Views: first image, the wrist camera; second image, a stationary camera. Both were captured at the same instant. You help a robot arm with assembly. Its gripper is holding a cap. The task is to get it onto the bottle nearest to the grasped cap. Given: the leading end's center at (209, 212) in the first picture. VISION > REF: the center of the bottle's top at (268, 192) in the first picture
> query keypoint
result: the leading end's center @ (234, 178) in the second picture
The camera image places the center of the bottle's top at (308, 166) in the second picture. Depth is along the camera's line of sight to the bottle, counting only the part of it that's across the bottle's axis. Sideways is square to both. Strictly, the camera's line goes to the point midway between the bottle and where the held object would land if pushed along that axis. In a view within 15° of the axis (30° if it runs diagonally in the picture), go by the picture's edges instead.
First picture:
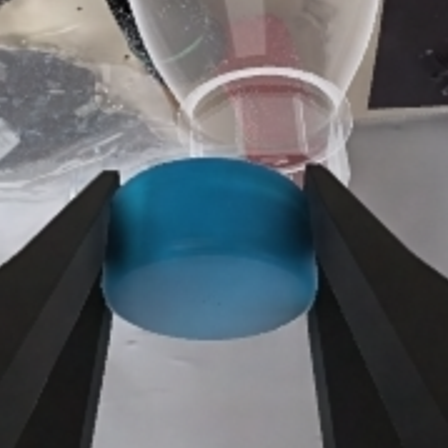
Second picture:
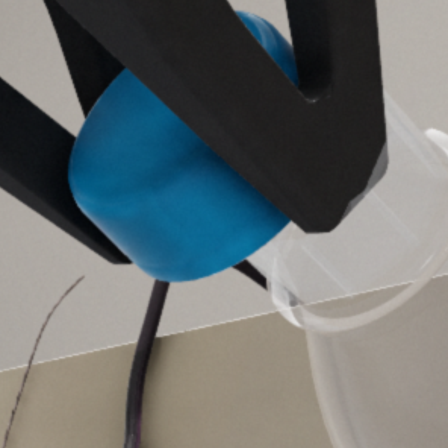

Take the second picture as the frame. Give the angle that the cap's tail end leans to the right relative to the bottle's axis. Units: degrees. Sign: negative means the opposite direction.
+1.2
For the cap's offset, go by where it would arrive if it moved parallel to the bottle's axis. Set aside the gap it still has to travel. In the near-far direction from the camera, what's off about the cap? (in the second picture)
It's too far from the camera.
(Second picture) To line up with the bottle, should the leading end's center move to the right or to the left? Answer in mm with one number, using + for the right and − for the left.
+7.5
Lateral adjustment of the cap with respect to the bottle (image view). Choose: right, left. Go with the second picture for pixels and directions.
Right
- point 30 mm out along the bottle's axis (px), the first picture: (284, 404)
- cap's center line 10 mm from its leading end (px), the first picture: (209, 273)
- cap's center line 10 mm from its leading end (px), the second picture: (186, 127)
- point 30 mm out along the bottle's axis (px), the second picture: (155, 7)
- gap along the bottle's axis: 2.1 mm
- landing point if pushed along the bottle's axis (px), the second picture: (244, 188)
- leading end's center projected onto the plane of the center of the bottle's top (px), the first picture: (209, 201)
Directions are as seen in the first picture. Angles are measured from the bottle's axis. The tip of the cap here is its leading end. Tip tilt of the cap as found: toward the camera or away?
As found, the tip is tilted 1.5° away from the camera.
